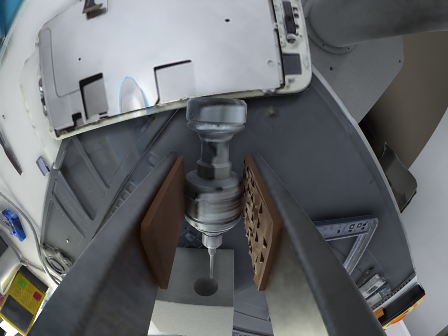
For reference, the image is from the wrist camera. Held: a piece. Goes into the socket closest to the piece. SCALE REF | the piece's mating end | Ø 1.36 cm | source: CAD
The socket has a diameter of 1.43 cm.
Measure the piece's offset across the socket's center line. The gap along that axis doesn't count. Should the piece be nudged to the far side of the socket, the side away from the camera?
No

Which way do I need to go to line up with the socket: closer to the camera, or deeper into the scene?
Closer to the camera.

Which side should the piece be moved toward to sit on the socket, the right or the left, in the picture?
left

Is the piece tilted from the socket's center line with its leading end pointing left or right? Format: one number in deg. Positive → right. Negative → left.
-4

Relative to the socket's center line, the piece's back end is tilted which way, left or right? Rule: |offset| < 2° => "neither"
right

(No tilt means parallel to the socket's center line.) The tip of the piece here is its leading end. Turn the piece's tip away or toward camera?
away

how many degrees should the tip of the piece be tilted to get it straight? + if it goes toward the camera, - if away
-4°

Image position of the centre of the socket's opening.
[205, 286]

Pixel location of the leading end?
[211, 278]

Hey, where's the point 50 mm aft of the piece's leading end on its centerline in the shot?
[213, 201]

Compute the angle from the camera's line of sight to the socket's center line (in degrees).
33°

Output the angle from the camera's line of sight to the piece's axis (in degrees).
40°

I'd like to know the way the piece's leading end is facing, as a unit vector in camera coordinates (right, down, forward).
[-0.05, 0.95, 0.30]

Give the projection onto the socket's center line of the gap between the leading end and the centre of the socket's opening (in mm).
6.3 mm

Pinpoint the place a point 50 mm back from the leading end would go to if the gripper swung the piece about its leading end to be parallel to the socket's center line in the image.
[205, 206]

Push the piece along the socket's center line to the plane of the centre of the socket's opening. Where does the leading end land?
[211, 284]
